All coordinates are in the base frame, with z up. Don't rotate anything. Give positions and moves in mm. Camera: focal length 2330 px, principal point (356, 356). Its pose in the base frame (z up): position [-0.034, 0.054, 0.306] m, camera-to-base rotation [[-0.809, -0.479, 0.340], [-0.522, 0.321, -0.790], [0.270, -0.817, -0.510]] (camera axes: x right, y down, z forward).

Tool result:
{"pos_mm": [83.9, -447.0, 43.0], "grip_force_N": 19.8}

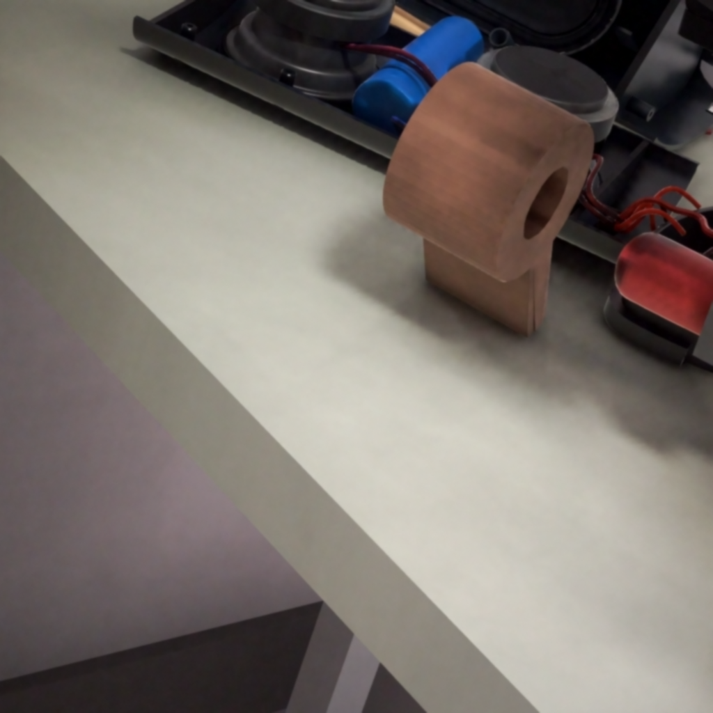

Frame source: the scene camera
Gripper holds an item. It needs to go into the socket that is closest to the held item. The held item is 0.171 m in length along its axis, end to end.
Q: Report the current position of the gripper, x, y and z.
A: [83.9, -447.0, 43.0]
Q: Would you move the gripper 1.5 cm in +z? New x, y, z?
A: [83.9, -447.0, 58.0]
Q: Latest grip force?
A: 19.8 N
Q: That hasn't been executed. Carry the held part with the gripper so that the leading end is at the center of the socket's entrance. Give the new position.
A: [107.6, -447.5, 45.2]
